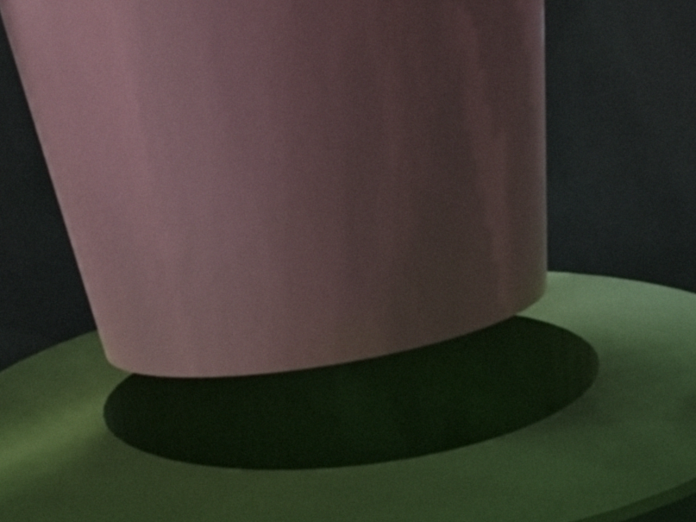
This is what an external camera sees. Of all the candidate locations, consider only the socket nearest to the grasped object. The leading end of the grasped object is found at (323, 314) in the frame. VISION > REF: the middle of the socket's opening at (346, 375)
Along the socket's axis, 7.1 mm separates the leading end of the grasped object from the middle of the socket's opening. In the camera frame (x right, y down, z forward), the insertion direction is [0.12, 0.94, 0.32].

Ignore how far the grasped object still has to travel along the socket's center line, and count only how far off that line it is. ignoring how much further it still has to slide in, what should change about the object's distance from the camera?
make it farther
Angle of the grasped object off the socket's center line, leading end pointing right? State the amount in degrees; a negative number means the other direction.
3
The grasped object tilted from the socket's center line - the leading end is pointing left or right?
Right
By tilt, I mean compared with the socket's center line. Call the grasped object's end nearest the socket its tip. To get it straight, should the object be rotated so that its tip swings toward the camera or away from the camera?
Away from the camera
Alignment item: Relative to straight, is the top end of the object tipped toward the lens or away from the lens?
The top end is tipped 4° away from the lens.
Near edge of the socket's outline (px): (357, 465)
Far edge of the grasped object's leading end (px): (320, 277)
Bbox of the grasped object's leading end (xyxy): [106, 264, 548, 377]
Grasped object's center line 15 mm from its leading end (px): (299, 164)
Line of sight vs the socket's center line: 72°
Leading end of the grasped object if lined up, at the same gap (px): (339, 308)
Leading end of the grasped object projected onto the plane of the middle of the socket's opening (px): (330, 381)
